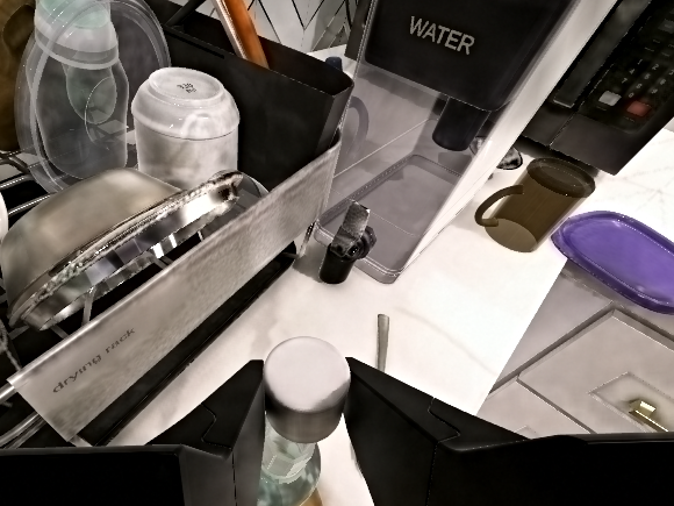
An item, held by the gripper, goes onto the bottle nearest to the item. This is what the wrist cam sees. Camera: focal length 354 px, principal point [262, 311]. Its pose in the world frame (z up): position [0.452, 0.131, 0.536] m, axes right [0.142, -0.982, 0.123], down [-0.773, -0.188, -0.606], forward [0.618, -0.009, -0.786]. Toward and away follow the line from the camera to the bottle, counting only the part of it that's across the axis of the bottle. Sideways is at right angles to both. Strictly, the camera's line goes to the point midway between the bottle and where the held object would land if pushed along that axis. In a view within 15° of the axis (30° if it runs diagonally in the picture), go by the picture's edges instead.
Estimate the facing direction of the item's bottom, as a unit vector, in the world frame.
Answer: [0.00, -0.17, -0.99]
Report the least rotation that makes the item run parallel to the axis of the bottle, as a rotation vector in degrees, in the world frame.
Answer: [10, 0, 0]
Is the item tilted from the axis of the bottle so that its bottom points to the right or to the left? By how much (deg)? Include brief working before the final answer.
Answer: Bottom at [303, 405]
20 mm back along its center line: [306, 372]
If it were straight, that would be at [319, 374]
The difference has a component of 12.8 px to the left
At about 3.97 px/mm, that's 12.8 / 3.97 = 3.2 mm
Its top leans asin(3.2 / 20) = 9° that way, so its bottom points to the right
Answer: Right, 9°
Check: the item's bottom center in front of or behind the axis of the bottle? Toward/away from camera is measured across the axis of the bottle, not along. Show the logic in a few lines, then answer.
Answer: Bottom at [303, 405], bottle at [291, 436]
Gap along the axis ≈ 18.9 mm
Pushed straight on, it lands at [291, 427]
Its miss has a component of 7.1 px away from the viewer
Scale that way ≈ 2.81 px/mm
Offset = 7.1 / 2.81 = 2.5 mm
Answer: Behind
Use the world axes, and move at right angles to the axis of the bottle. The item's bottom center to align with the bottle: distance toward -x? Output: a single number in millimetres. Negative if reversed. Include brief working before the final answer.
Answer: Move to the right ≈ 1.4 mm, along [-0.38, -0.92, 0.00]
Move away from the viewer ≈ -2.5 mm, along [0.92, -0.38, 0.00]
x: 1.4 × -0.38 + -2.5 × 0.92 = -2.8 mm
Answer: +2.8
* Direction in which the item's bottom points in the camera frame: [0.05, 0.63, 0.77]
